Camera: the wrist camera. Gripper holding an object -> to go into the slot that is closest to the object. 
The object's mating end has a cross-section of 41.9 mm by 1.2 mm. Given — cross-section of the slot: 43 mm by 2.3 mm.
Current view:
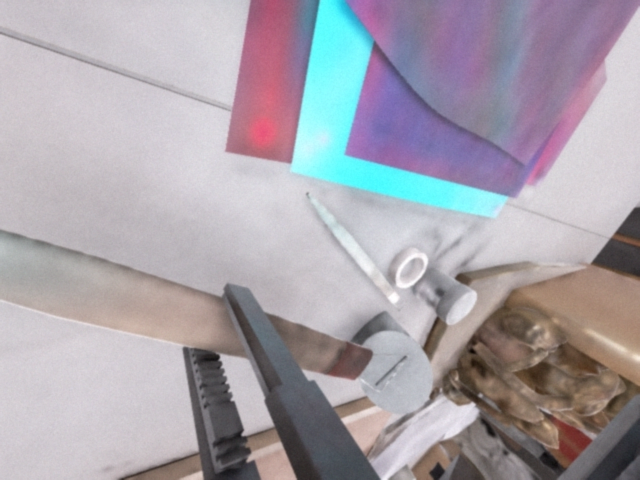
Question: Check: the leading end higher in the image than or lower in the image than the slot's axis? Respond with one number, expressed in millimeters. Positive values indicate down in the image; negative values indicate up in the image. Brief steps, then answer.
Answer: Leading end at [394, 373], slot at [392, 369]
Gap along the axis ≈ 19.4 mm
Pushed straight in, it lands at [396, 370]
Its miss has a component of 0.7 px down in the image
Scale that way ≈ 1.22 px/mm
Offset = 0.7 / 1.22 = 0.6 mm
Answer: 0.6

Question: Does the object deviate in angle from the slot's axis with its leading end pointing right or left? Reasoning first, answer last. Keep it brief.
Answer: Leading end at [394, 373]
50 mm back along its center line: [359, 363]
If it were straight, that would be at [390, 384]
The difference has a component of 30.5 px left
At about 1.42 px/mm, that's 30.5 / 1.42 = 21.5 mm
Its tail end leans asin(21.5 / 50) = 25° that way, so its leading end points right
Answer: right

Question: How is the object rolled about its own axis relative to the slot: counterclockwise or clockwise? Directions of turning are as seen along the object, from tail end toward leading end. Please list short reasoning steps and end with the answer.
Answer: Across its leading end, its midline runs from [380, 391] to [409, 355]
Matched to the slot, that would run from [379, 389] to [410, 357]
So it's rolled about 6° counterclockwise
Answer: counterclockwise

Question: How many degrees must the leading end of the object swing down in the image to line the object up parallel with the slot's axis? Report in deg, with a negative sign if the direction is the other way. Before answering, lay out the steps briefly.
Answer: Leading end at [394, 373]
50 mm back along its center line: [359, 363]
If it were straight, that would be at [390, 384]
The difference has a component of 18.2 px up in the image
At about 1.61 px/mm, that's 18.2 / 1.61 = 11.3 mm
Its tail end leans asin(11.3 / 50) = 13° that way, so its leading end points down in the image
Answer: -13
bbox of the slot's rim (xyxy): [375, 354, 408, 385]
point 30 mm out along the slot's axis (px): [389, 374]
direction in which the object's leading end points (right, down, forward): [0.70, 0.47, 0.54]
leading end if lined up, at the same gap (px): [390, 372]
